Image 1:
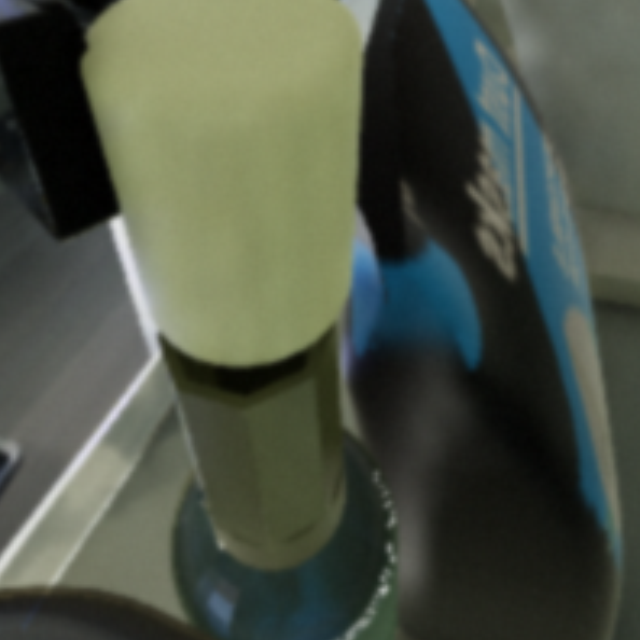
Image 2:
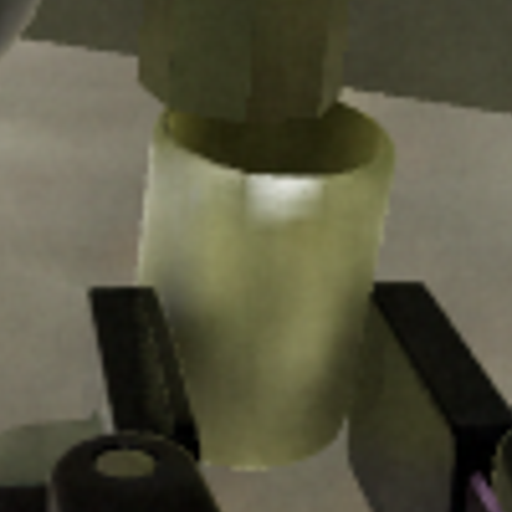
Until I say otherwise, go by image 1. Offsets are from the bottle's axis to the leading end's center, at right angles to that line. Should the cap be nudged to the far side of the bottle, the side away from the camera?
No

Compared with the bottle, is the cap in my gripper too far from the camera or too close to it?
It's too far from the camera.

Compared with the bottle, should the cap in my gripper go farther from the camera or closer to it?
It should go closer to the camera.

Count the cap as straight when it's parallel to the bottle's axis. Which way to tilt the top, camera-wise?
Away from the camera.

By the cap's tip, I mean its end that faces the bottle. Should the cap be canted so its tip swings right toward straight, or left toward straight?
Right

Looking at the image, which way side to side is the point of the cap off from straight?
Left

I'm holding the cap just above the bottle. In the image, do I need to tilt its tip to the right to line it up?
Yes

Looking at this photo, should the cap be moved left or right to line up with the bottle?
It should be moved left.

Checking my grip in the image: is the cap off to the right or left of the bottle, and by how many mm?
Right, 1 mm
